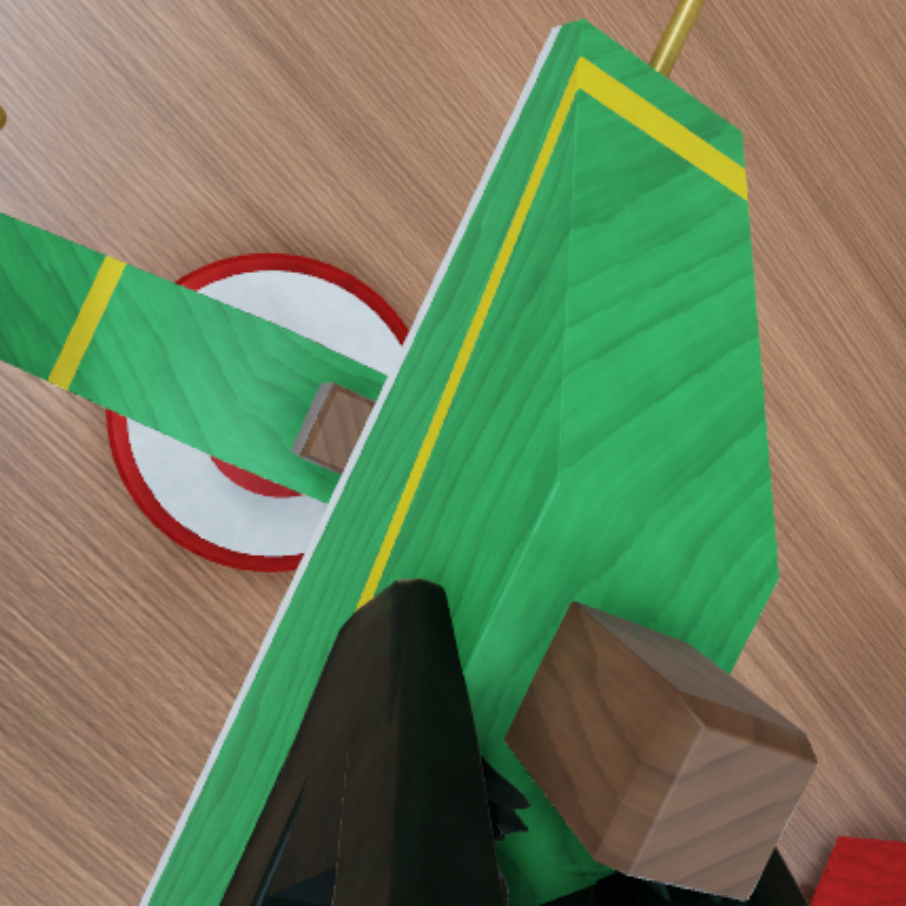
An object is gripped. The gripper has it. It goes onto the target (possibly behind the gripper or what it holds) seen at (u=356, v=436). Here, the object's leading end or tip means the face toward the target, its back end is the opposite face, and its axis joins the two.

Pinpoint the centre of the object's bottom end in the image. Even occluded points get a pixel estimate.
[424, 519]
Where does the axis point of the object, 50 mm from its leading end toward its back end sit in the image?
[597, 690]
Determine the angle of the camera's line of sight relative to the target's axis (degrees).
9 degrees
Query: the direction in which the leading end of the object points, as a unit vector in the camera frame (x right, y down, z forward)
[-0.38, -0.25, 0.89]
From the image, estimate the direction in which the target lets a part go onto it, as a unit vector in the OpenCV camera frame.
[-0.29, -0.06, 0.96]
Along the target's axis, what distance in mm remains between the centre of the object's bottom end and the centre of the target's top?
Hard to tell when looking along the axis: about 28 to 46 mm. A side view would settle it.
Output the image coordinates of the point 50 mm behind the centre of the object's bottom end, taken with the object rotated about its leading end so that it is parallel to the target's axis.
[547, 591]
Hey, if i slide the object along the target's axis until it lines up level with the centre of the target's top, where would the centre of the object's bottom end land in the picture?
[377, 492]
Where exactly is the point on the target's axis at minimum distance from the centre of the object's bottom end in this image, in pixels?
[398, 449]
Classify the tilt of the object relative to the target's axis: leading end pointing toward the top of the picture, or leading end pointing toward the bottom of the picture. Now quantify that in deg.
Up, 11 degrees
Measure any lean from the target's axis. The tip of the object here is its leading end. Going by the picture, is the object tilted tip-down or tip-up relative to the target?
tip-up
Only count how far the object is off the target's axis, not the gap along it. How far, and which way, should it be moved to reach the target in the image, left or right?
4 mm left
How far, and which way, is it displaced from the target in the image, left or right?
4 mm right
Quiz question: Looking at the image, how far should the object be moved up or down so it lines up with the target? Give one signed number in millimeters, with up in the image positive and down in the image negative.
+10 mm
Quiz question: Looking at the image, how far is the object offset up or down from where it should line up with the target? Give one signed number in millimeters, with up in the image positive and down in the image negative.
-10 mm
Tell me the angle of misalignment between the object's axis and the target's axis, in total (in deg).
13 degrees
